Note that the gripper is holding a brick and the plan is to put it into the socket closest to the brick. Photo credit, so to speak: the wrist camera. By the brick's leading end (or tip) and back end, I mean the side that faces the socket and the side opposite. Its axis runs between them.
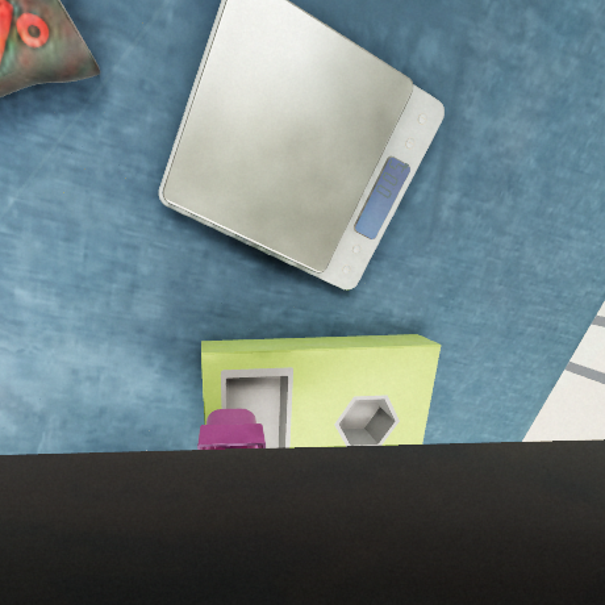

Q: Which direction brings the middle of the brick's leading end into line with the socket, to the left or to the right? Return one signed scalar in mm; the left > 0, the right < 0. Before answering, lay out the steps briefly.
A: Leading end at (232, 453), socket at (256, 428)
Gap along the axis ≈ 18.1 mm
Pushed straight in, it lands at (229, 438)
Its miss has a component of 28.3 px to the left
Scale that way ≈ 1.61 px/mm
Offset = 28.3 / 1.61 = 17.6 mm
Final answer: -17.6
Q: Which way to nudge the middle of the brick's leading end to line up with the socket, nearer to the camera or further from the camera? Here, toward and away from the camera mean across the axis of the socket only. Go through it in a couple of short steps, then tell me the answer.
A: Leading end at (232, 453), socket at (256, 428)
Gap along the axis ≈ 18.1 mm
Pushed straight in, it lands at (229, 438)
Its miss has a component of 4.2 px further from the camera
Scale that way ≈ 1.42 px/mm
Offset = 4.2 / 1.42 = 3.0 mm
Final answer: Nearer
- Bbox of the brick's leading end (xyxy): [205, 407, 256, 495]
